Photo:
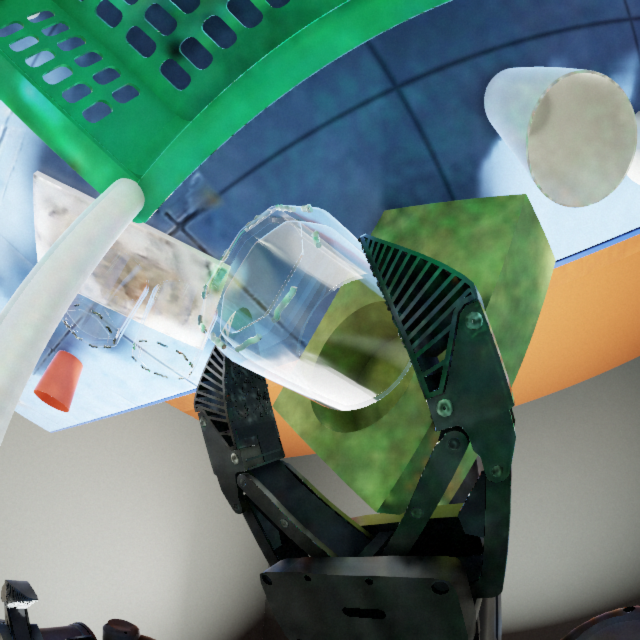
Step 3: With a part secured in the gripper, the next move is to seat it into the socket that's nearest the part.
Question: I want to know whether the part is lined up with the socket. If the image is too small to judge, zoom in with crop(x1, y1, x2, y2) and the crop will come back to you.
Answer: crop(180, 100, 500, 420)
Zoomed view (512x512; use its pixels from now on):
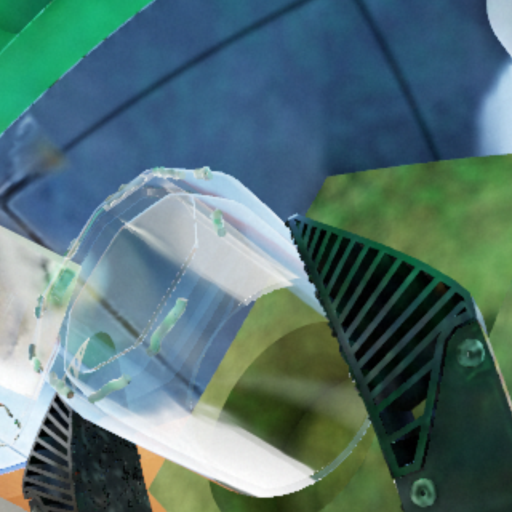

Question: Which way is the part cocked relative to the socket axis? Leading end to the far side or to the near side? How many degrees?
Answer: Far side, 14°

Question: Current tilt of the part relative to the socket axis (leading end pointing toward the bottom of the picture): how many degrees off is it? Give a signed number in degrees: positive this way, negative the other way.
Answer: 0

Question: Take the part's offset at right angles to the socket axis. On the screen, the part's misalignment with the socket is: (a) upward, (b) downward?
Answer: (a) upward

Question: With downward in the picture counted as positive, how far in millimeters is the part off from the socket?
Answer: -9 mm

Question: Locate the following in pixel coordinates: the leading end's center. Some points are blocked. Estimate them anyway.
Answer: (275, 380)

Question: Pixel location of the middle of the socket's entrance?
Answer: (285, 420)

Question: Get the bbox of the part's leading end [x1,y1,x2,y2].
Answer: [186, 278, 386, 497]

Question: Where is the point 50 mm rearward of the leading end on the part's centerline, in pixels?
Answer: (168, 308)

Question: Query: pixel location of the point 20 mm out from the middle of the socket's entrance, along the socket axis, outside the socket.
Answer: (242, 394)

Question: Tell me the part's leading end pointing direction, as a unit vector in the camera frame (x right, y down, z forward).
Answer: [0.60, 0.40, 0.69]

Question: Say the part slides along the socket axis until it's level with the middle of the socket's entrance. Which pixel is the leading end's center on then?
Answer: (300, 397)
